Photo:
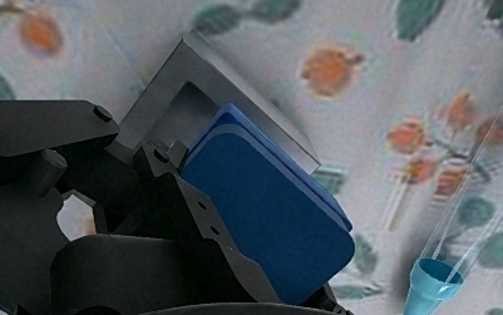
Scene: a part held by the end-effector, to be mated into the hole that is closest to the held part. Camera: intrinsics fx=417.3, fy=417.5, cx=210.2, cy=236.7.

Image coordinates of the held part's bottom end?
(234, 205)
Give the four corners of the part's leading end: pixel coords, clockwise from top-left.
(228, 99), (338, 201), (239, 292), (135, 209)
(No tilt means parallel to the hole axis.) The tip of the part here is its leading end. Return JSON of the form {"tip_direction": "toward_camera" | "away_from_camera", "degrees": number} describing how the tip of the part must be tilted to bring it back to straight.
{"tip_direction": "toward_camera", "degrees": 6}
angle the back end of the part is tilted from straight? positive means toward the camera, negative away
+6°
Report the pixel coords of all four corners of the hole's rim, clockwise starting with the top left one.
(187, 78), (287, 166), (206, 245), (112, 175)
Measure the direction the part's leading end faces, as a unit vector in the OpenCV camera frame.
[0.06, -0.41, 0.91]
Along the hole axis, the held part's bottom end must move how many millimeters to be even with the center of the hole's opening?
40 mm
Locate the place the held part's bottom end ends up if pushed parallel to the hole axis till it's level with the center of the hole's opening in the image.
(235, 171)
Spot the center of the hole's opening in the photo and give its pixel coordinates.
(198, 171)
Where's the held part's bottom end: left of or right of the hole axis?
right
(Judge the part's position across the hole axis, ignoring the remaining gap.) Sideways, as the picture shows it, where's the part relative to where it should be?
Too far right
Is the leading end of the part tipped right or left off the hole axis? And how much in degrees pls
1° right
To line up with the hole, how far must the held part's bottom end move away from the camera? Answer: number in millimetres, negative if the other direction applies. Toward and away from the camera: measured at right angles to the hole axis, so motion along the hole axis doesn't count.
2
